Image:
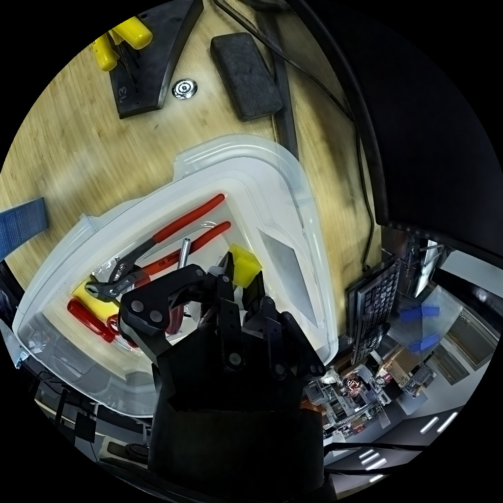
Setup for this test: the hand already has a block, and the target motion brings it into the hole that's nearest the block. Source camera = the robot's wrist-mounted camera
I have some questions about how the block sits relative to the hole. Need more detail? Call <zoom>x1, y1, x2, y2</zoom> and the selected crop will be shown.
<zoom>180, 230, 280, 330</zoom>
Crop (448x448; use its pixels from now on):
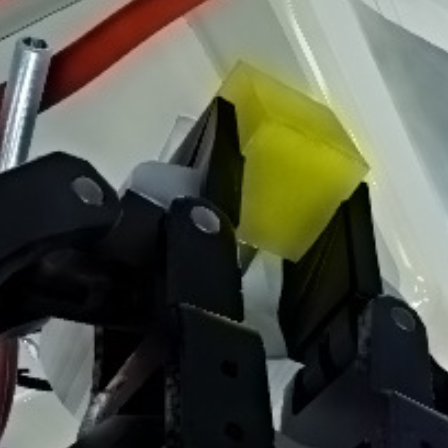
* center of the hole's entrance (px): (215, 263)
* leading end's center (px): (234, 208)
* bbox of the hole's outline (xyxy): [160, 213, 274, 317]
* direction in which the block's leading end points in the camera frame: [-0.57, 0.79, 0.22]
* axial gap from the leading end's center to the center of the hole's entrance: 18 mm
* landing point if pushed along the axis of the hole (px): (198, 273)
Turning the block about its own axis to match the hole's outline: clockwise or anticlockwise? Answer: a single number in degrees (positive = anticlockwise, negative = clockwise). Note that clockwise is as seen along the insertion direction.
-7.0
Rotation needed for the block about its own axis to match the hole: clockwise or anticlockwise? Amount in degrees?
clockwise, 7.0 degrees
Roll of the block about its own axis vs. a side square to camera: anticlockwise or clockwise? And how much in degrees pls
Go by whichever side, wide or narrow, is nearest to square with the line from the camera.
anticlockwise, 29.1 degrees
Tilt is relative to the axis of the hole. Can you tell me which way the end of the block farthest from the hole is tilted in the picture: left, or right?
Right
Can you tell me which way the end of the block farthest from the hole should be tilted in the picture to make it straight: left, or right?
Left
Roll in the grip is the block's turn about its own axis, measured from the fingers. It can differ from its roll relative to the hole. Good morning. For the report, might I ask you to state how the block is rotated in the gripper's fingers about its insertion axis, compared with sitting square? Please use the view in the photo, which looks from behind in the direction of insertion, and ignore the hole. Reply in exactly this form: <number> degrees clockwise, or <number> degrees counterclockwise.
10.5 degrees counterclockwise
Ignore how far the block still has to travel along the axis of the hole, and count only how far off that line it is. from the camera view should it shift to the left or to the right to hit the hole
to the right
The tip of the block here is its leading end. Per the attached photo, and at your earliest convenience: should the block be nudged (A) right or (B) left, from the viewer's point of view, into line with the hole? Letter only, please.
A
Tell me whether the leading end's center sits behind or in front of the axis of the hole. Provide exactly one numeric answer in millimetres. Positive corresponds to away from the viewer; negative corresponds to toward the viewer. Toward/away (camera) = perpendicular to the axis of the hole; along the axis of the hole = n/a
-7
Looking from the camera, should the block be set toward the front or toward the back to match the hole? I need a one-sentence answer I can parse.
It should be set toward the back.
